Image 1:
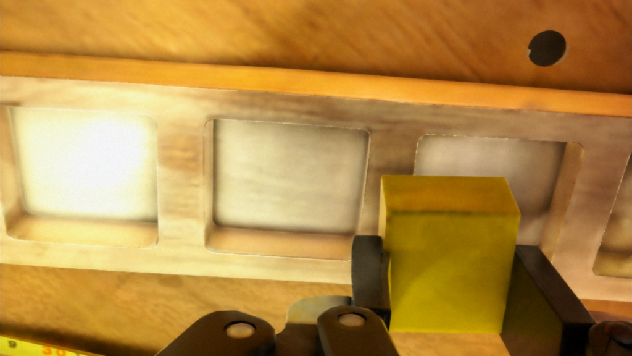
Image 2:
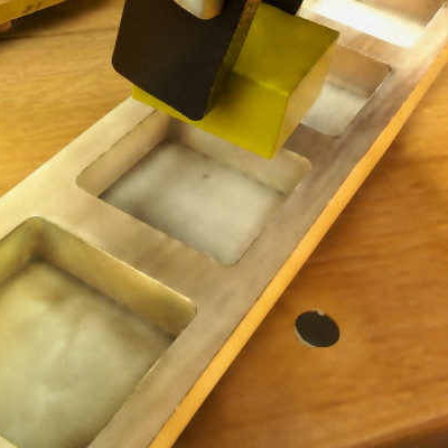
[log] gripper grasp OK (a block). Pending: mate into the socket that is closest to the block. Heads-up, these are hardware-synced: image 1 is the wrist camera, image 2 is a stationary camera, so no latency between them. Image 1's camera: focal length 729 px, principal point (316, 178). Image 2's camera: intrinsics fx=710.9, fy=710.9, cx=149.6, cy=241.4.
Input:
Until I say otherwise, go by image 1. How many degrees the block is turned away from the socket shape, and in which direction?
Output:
3.4° counterclockwise
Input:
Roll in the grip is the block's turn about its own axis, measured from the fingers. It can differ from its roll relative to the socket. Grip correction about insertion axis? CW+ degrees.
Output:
+2.7°
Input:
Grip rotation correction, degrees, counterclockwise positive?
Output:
-2.7°
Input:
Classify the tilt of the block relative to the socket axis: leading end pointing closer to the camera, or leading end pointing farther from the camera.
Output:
Farther
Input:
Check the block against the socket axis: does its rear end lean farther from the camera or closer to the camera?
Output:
Closer
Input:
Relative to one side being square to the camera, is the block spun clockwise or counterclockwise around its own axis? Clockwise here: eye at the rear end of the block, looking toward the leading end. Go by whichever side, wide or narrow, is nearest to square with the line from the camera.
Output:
Clockwise
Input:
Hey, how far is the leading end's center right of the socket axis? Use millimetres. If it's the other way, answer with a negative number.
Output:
-13.5
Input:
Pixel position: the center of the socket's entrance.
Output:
(487, 206)
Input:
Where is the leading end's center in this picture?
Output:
(437, 235)
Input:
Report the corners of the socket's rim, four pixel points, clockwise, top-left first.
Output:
(419, 132), (585, 142), (549, 273), (399, 264)
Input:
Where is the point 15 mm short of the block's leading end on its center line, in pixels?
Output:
(446, 272)
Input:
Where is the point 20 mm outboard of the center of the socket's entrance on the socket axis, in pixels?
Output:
(505, 253)
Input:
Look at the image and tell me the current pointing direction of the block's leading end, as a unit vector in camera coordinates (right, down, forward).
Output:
[0.01, -0.47, 0.88]
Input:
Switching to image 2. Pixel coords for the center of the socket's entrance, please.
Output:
(197, 172)
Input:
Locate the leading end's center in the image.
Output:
(228, 97)
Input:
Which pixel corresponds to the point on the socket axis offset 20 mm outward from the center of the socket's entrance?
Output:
(212, 94)
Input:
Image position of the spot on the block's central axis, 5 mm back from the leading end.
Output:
(233, 77)
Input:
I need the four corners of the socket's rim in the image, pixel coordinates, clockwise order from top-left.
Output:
(68, 182), (170, 96), (316, 163), (231, 270)
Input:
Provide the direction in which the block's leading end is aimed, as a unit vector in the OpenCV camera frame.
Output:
[-0.12, 0.67, 0.73]
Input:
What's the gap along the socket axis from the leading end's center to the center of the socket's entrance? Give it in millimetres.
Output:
10.8 mm
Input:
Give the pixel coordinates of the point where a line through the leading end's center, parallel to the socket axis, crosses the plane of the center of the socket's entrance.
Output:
(220, 137)
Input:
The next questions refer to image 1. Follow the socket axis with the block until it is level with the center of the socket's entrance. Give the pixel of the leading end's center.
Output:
(431, 210)
